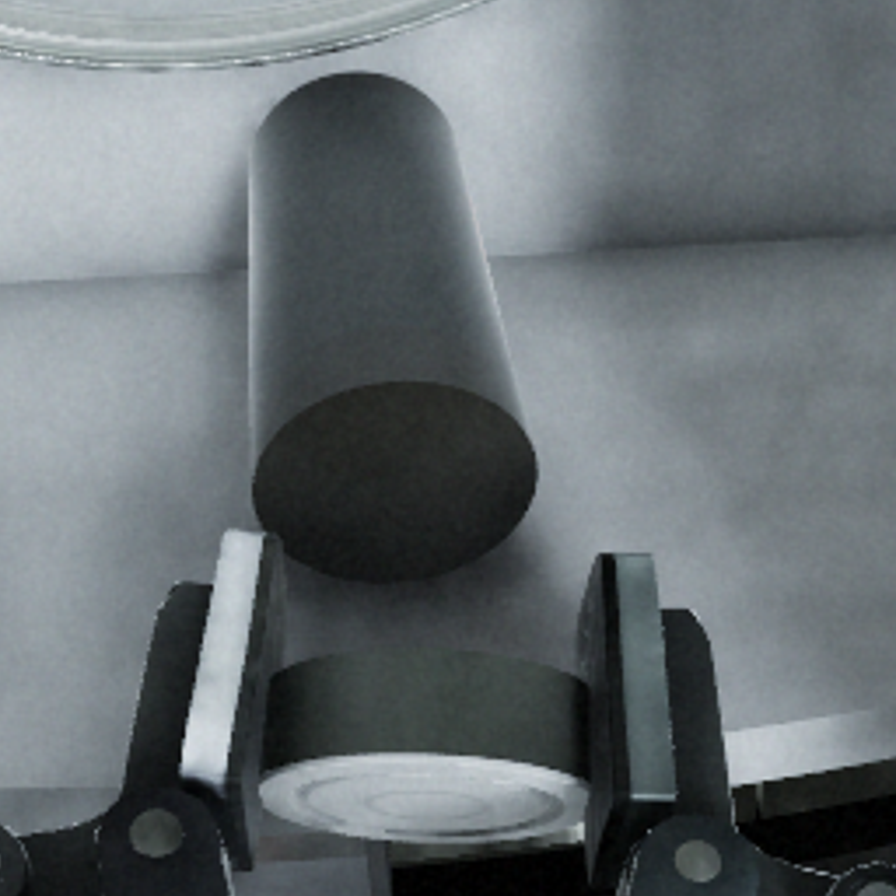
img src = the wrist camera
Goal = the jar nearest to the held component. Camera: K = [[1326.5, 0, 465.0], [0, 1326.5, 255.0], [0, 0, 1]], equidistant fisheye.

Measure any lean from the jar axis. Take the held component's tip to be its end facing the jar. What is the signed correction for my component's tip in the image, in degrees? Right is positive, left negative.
-9.7°
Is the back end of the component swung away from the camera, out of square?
Yes
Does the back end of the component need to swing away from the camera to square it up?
No
